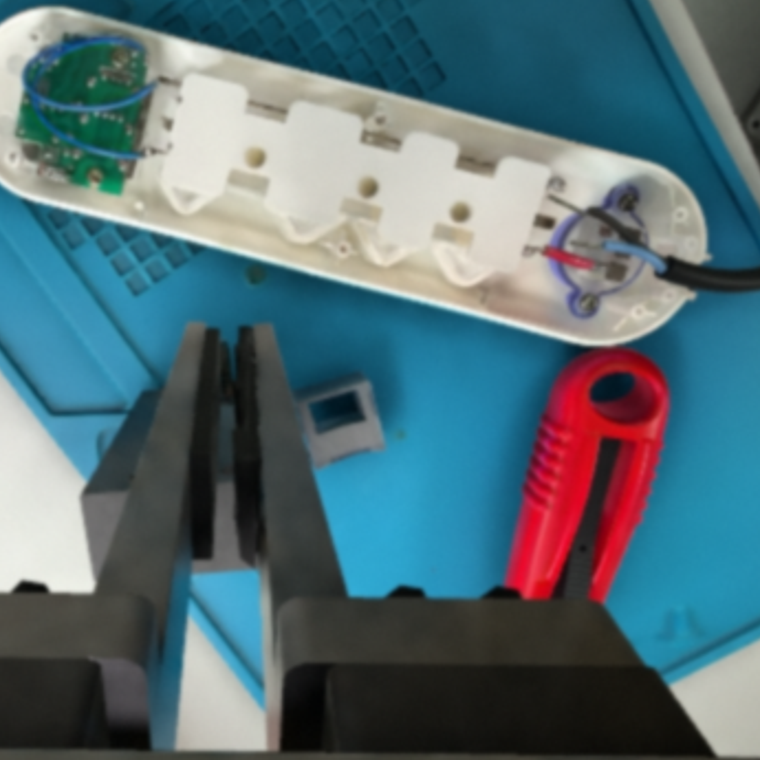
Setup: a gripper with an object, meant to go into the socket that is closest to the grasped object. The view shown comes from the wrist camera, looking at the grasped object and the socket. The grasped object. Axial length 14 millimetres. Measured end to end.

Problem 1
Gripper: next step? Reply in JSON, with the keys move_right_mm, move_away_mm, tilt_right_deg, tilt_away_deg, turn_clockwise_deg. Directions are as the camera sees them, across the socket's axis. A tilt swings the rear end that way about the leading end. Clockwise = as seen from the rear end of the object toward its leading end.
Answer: {"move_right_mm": -0.4, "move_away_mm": 1.9, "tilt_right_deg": 0, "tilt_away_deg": 0, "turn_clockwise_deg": 0}

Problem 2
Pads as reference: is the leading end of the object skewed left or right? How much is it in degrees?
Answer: right, 6°
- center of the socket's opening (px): [235, 469]
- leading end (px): [229, 404]
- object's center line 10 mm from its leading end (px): [224, 359]
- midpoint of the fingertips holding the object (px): [229, 367]
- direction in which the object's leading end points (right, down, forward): [0.11, 0.98, 0.19]

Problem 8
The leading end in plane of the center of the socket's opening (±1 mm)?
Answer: no
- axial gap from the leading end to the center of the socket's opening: 15.8 mm
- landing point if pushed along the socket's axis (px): [237, 472]
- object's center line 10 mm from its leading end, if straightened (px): [224, 359]
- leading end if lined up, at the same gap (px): [227, 401]
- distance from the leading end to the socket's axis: 2.0 mm
